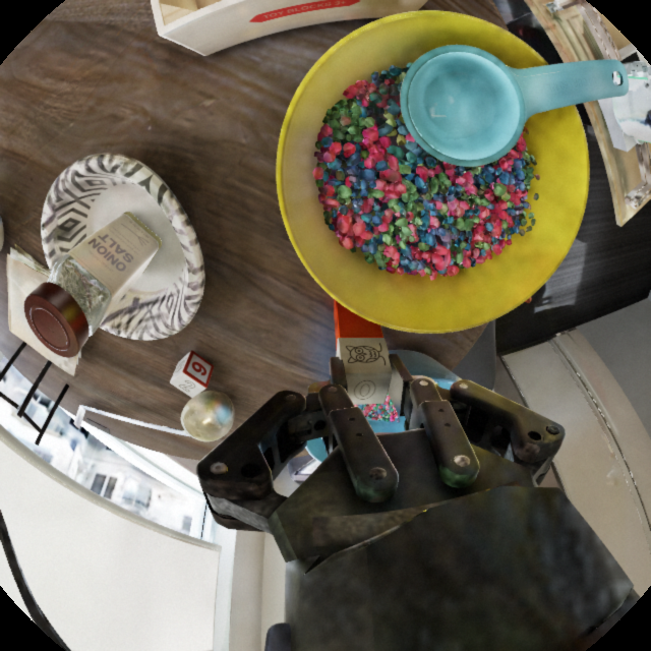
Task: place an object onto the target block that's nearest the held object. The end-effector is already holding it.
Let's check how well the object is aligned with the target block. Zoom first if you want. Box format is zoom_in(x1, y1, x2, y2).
zoom_in(310, 300, 420, 410)
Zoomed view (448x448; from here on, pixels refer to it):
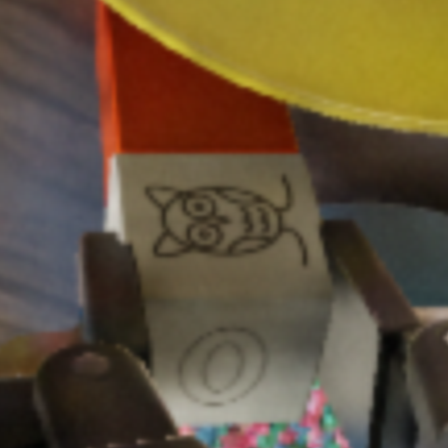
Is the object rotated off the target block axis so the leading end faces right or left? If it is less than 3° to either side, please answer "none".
none
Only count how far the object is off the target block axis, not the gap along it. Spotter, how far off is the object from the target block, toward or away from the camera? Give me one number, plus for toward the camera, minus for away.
+1.7 mm
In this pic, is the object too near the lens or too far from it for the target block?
Too near
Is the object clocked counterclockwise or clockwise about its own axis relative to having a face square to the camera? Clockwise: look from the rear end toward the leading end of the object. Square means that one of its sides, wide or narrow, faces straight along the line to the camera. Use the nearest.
Clockwise
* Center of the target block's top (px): (202, 219)
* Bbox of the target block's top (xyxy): [110, 150, 301, 281]
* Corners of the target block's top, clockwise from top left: (116, 154), (301, 150), (278, 277), (110, 281)
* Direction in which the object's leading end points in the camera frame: [-0.04, -0.63, 0.77]
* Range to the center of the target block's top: 18.9 cm
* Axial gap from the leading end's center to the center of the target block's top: 1.7 mm
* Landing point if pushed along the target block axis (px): (196, 212)
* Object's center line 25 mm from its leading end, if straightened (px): (216, 342)
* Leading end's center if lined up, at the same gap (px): (203, 227)
